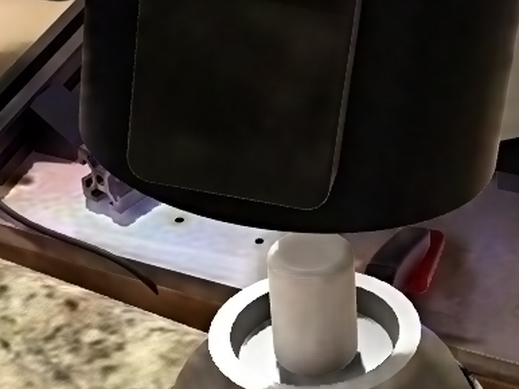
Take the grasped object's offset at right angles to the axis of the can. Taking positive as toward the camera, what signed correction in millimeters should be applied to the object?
-9.3 mm
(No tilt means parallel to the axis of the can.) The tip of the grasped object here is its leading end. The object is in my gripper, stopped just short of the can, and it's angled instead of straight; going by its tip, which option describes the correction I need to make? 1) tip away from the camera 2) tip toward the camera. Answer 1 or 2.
1
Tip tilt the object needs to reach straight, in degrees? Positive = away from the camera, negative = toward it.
+5.2°
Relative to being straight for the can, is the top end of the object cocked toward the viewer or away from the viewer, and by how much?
Away from the viewer, 5.2°
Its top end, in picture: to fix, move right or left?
left
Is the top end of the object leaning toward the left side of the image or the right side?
Right side
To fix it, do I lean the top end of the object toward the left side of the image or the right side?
Left side
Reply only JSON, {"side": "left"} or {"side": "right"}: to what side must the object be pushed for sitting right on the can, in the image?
{"side": "right"}
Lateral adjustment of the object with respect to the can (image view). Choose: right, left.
Right
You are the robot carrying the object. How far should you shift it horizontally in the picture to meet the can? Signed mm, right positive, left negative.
+1.6 mm
